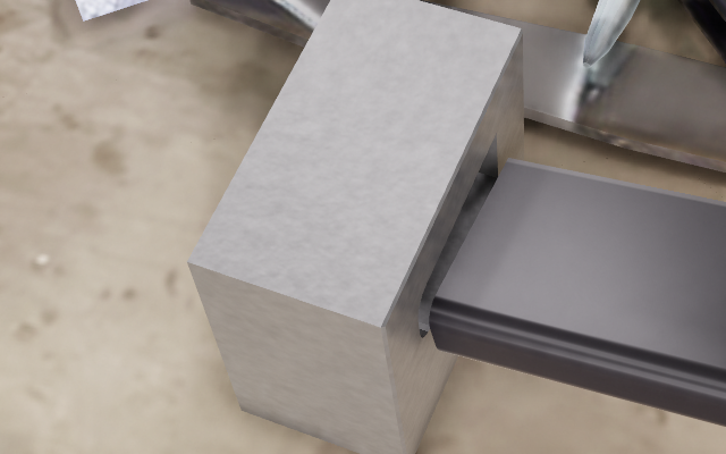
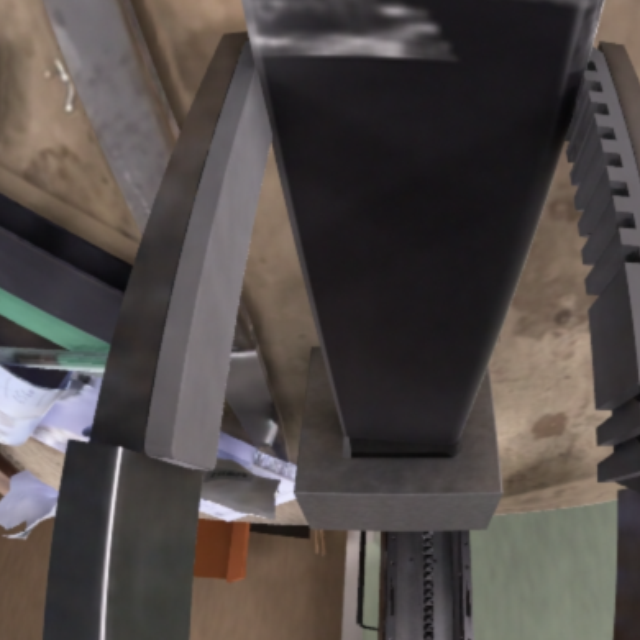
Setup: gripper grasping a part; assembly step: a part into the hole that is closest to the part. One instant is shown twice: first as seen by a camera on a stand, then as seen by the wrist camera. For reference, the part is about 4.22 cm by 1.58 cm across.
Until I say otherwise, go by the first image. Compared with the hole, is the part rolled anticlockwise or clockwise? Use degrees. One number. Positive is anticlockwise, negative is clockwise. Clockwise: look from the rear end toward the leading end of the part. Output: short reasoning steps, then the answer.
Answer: Across its leading end, its midline runs from (433, 338) to (514, 182)
Matched to the hole, that would run from (434, 342) to (513, 177)
So it's rolled about 4° clockwise
Answer: -4
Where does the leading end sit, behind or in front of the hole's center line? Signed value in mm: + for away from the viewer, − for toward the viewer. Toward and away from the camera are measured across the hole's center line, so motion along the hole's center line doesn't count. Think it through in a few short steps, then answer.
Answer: The first image: leading end at (475, 257), hole at (459, 239)
The second image: leading end at (403, 421), hole at (402, 437)
Let g be the gap along the axis, d the offset away from the first image's camera, and s the offset downward in the first image
s ≈ 2.7 mm
In the first image it looks 4.2 mm out along the axis: 0.97 g + 0.22 d = 4.2
In the second image it looks 6.0 mm out along the axis: 0.48 g + 0.77 d + 0.42 s = 6.0
Solving: g = 3.4 mm, d = 4.2 mm
Answer: 4.2
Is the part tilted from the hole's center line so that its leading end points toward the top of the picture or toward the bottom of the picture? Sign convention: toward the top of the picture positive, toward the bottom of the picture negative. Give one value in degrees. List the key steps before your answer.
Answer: Leading end at (475, 257)
30 mm back along its center line: (612, 290)
If it were straight, that would be at (614, 302)
The difference has a component of 11.0 px toward the top of the picture
At about 5.03 px/mm, that's 11.0 / 5.03 = 2.2 mm
Its rear end leans asin(2.2 / 30) = 4° that way, so its leading end points toward the bottom of the picture
Answer: -4
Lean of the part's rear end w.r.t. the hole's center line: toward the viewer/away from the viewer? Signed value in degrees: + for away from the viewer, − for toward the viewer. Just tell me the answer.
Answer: -10
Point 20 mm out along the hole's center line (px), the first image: (552, 268)
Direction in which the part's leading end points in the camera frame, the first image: [-0.87, -0.20, 0.44]
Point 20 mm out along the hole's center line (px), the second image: (403, 409)
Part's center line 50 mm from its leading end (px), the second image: (408, 361)
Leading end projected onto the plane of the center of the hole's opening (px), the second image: (403, 425)
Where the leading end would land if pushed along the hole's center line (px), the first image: (459, 252)
